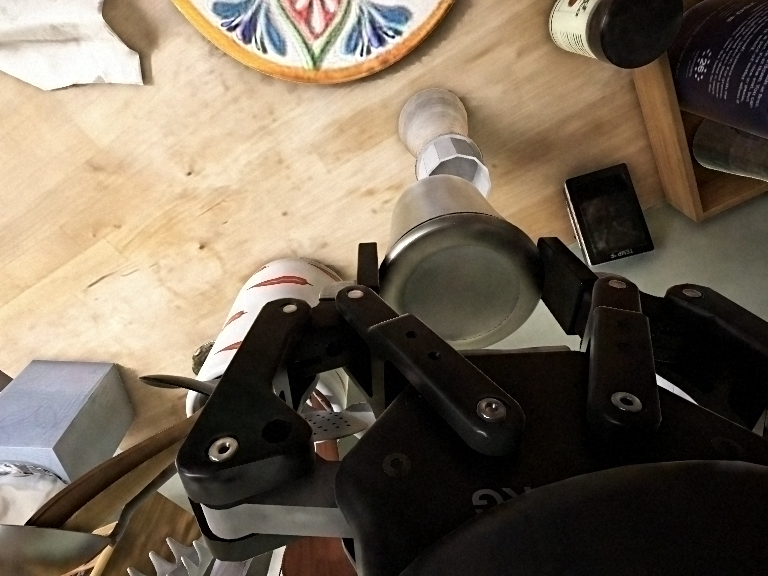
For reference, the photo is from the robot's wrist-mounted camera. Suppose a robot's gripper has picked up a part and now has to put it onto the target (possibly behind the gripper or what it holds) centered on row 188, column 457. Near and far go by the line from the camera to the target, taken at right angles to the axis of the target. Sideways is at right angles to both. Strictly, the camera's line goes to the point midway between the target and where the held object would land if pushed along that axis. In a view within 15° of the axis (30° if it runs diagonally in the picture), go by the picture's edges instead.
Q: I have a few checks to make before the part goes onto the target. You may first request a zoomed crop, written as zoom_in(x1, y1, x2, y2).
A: zoom_in(290, 90, 560, 360)
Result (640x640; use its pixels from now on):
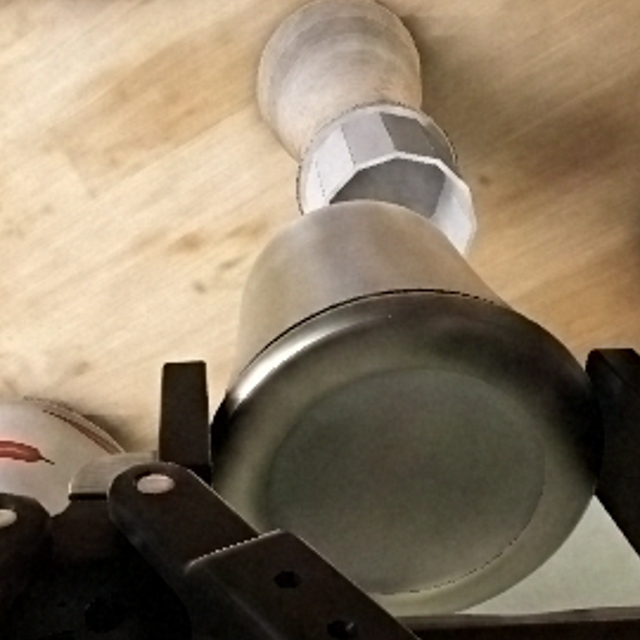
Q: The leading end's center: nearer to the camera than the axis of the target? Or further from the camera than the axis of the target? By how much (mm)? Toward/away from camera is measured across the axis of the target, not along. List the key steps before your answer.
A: Leading end at (353, 309), target at (396, 232)
Gap along the axis ≈ 60.3 mm
Pushed straight on, it lands at (328, 211)
Its miss has a component of 42.7 px nearer to the camera
Scale that way ≈ 3.62 px/mm
Offset = 42.7 / 3.62 = 11.8 mm
=> nearer, 11.8 mm
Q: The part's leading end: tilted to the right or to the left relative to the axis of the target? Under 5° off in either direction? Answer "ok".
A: ok
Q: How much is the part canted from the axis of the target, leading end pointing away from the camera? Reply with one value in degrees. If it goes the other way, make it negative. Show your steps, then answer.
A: If it were straight, the part would be seen about 25° from end-on
It's seen about 28° from end-on
Its back end leans 28 - 25 = 3° further from the camera, so its leading end points nearer to the camera
=> -3
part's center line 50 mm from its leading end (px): (391, 444)
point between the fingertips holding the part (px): (385, 394)
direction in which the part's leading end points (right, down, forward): [-0.03, -0.59, 0.81]
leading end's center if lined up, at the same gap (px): (435, 333)
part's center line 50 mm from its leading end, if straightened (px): (384, 433)
